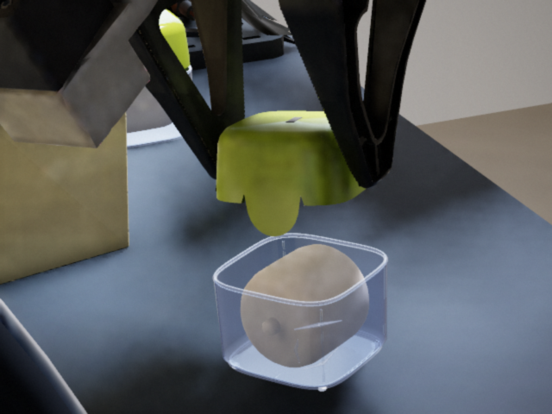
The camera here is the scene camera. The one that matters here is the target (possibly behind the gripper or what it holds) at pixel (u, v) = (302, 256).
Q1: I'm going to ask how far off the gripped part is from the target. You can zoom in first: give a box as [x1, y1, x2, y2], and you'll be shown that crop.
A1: [180, 90, 440, 350]
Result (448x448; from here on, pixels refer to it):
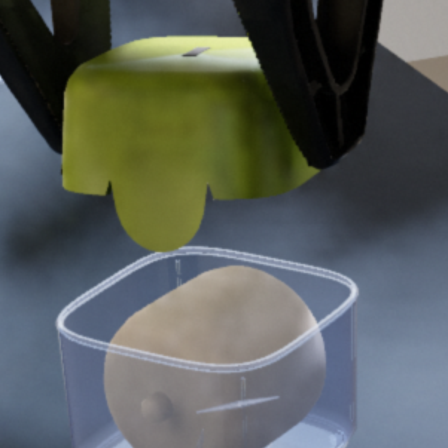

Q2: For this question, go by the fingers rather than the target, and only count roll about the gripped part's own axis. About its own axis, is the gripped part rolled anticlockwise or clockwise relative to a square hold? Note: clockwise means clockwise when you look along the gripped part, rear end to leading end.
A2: Anticlockwise

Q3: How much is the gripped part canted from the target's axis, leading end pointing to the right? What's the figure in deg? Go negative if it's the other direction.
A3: -1

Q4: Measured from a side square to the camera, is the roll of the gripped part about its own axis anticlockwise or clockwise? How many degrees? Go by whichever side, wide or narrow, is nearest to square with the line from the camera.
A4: Clockwise, 18°

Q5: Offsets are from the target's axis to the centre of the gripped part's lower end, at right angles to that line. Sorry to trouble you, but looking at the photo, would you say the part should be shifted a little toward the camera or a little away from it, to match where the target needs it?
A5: away

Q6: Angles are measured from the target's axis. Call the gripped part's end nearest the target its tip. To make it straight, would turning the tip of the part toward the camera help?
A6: No

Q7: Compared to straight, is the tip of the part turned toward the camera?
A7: Yes

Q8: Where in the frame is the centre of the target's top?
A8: [210, 287]

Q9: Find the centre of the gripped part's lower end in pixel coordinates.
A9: [201, 222]

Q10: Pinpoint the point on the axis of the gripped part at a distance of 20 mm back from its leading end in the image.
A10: [198, 111]

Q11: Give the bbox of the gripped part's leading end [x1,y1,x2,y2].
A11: [136, 194, 262, 253]

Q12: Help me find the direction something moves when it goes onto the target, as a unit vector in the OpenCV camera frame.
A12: [0.06, 0.93, 0.37]

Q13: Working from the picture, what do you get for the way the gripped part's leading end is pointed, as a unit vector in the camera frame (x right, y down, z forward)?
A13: [0.03, 0.98, 0.21]

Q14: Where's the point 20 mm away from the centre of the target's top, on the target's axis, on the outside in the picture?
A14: [204, 184]

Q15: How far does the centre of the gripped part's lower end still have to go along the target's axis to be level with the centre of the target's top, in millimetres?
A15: 13.6 mm

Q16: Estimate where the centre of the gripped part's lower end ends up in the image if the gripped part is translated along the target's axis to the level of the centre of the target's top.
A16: [206, 292]

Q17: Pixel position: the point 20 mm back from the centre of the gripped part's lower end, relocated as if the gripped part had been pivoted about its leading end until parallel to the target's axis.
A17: [195, 116]
